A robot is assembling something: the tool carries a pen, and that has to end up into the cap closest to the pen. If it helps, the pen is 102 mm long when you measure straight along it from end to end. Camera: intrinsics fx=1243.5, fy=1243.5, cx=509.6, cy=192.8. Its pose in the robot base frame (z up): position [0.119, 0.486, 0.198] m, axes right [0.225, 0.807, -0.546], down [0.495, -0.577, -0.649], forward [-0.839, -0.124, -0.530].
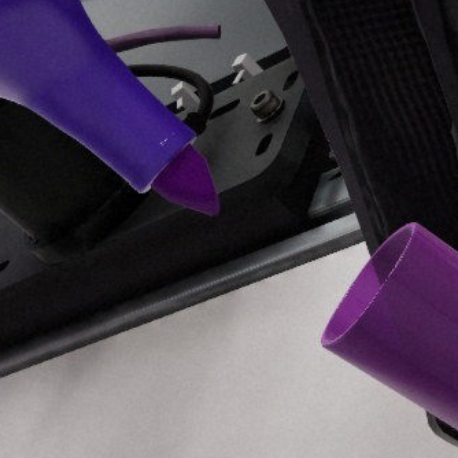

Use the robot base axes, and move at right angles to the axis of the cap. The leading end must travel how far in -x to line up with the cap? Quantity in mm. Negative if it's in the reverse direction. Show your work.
Move down in the image ≈ -1.9 mm, along [0.40, -0.90, -0.17]
Move away from the camera ≈ 13.8 mm, along [-0.86, -0.30, -0.41]
x: -1.9 × 0.4 + 13.8 × -0.86 = -12.6 mm
So: +12.6
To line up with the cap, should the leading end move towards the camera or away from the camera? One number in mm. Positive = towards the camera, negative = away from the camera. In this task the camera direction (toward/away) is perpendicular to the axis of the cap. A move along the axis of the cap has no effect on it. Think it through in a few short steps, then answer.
Leading end at x=220, y=210, cap at x=366, y=284
Gap along the axis ≈ 17.9 mm
Pushed straight in, it lands at x=368, y=307
Its miss has a component of 15.1 px towards the camera
Scale that way ≈ 1.1 px/mm
Offset = 15.1 / 1.1 = 13.7 mm
So: -13.7
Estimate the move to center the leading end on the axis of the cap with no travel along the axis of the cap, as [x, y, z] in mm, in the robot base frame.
[-12.6, -2.4, -5.3]
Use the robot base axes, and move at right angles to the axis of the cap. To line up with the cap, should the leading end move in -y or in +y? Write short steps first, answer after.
Move down in the image ≈ -1.9 mm, along [0.40, -0.90, -0.17]
Move away from the camera ≈ 13.8 mm, along [-0.86, -0.30, -0.41]
y: -1.9 × -0.9 + 13.8 × -0.3 = -2.4 mm
So: -y
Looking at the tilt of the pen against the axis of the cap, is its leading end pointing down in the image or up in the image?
down
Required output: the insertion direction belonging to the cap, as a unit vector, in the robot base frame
[0.32, 0.31, -0.90]
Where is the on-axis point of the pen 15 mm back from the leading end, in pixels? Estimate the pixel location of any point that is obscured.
x=104, y=107
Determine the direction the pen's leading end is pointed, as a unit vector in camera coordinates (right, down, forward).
[0.73, 0.67, 0.13]
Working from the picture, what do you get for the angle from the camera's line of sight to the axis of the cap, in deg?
84
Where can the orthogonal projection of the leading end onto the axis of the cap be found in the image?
x=232, y=196
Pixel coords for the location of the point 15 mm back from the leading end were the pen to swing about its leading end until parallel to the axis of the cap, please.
x=90, y=124
